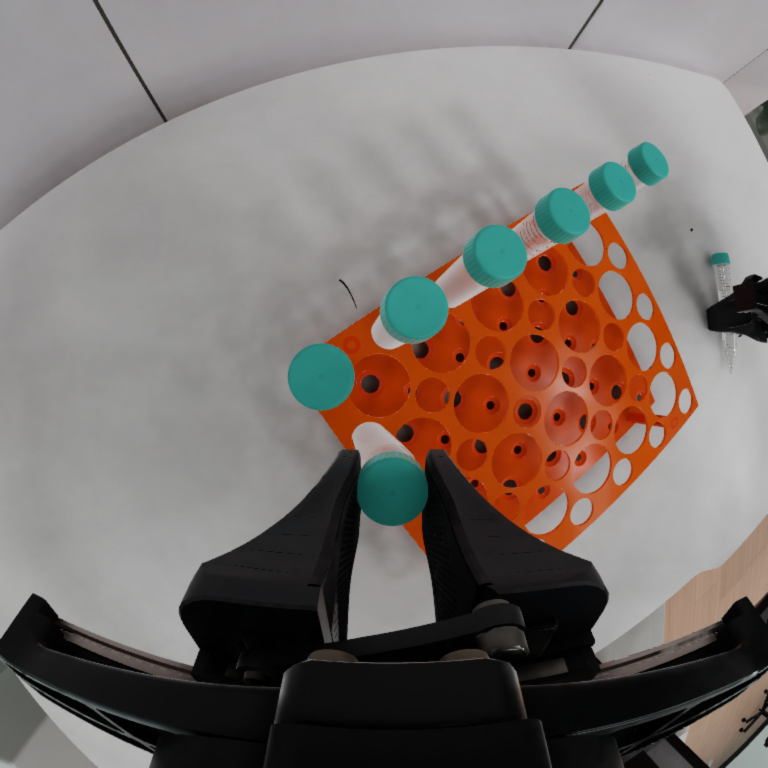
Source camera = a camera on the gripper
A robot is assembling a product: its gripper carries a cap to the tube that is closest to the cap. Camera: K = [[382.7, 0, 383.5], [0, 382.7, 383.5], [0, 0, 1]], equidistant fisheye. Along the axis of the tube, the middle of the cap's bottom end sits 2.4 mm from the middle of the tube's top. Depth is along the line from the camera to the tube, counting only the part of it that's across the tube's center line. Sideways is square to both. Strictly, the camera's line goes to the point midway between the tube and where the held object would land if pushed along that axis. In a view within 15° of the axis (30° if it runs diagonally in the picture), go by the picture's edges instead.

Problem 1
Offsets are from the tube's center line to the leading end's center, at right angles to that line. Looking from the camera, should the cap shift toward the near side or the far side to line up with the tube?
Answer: Near side
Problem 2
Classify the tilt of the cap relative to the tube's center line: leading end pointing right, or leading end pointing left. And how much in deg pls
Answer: right, 4.6°
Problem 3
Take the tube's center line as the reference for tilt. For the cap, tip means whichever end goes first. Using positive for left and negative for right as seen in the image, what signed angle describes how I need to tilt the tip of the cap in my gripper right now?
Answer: 4.6°
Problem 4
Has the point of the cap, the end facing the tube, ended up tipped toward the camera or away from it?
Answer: Away from it
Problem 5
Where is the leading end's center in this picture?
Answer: (391, 485)
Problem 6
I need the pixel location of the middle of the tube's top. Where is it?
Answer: (390, 470)
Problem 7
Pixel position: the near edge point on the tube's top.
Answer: (378, 446)
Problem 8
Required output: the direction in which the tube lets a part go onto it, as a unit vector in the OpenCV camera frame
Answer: [-0.12, -0.02, 0.99]
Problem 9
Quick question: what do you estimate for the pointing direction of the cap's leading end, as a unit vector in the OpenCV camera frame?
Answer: [0.00, 0.04, 1.00]
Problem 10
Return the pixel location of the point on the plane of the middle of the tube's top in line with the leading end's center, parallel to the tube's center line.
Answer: (390, 482)
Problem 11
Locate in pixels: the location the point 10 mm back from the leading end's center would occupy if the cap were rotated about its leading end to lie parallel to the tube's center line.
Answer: (396, 494)
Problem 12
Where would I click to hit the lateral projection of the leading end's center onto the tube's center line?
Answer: (391, 472)
